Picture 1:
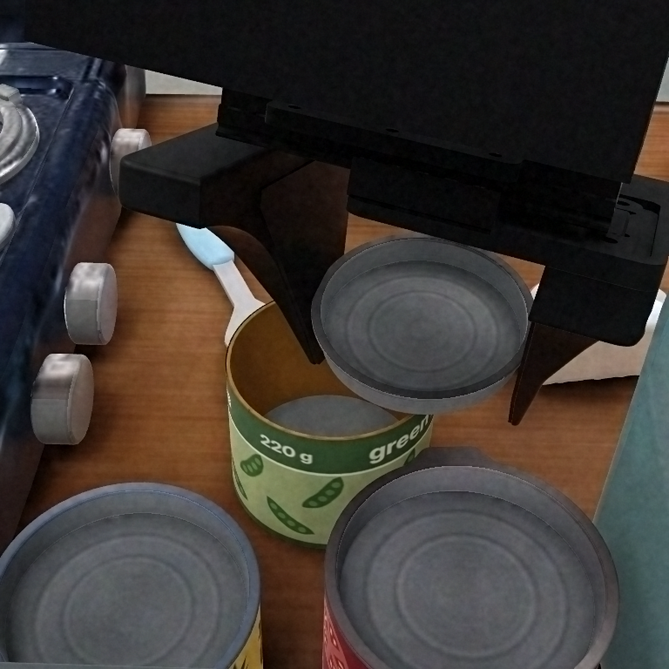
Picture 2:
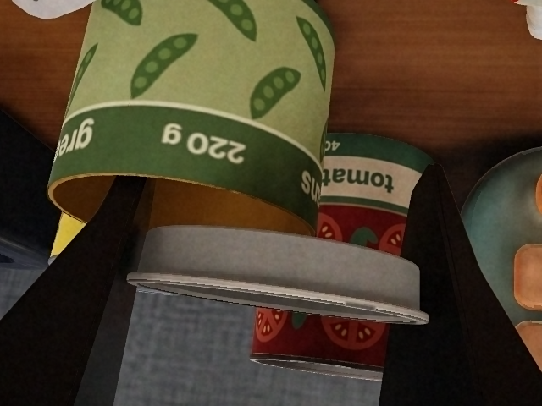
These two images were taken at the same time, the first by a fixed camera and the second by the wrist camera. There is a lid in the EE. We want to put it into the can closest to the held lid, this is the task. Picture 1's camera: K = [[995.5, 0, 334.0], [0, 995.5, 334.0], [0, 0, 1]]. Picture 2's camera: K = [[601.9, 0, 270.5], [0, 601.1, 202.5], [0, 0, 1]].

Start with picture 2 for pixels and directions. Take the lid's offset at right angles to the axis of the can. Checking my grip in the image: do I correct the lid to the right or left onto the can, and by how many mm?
Left, 23.1 mm
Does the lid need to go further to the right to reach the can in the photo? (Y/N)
N
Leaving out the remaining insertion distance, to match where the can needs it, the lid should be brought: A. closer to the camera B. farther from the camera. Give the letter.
B
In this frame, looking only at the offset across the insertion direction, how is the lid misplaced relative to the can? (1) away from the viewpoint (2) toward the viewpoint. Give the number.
2
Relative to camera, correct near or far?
Far
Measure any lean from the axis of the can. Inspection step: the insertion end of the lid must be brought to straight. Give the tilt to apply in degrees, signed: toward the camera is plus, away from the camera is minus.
-6°
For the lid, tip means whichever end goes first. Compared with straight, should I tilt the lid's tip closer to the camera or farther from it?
Farther from the camera.
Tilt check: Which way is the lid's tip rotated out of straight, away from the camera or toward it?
The tip is rotated 6° toward the camera.
